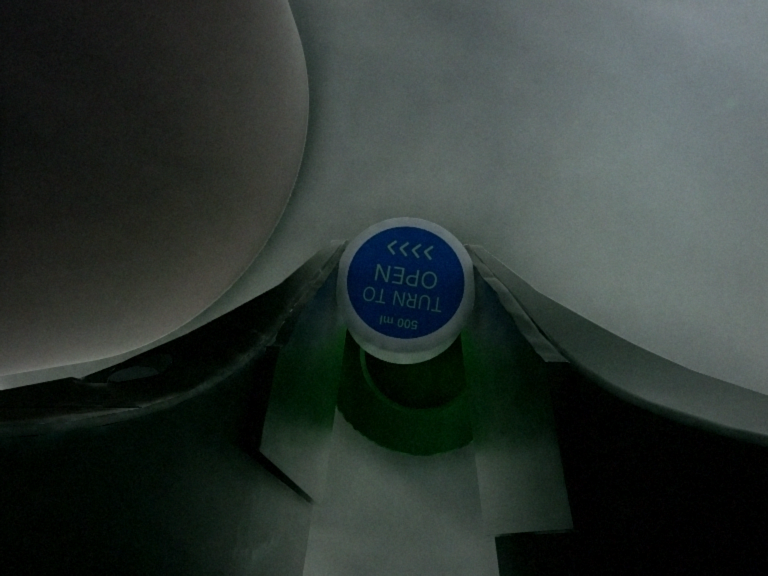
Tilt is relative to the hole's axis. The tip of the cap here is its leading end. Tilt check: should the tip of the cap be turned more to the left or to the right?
right

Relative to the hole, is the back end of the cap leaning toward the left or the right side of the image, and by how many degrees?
Toward the right side, 4 degrees

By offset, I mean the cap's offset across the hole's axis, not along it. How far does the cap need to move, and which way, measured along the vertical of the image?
13.0 mm toward the bottom

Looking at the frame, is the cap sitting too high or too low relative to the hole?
Too high

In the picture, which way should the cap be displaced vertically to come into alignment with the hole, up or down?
Down

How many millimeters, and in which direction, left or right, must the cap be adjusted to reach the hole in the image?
3.2 mm, right

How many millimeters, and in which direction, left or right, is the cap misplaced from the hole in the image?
3.2 mm, left

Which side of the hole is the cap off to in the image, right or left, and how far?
Left, 3.2 mm

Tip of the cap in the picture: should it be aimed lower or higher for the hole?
higher

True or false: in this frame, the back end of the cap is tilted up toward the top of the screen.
True
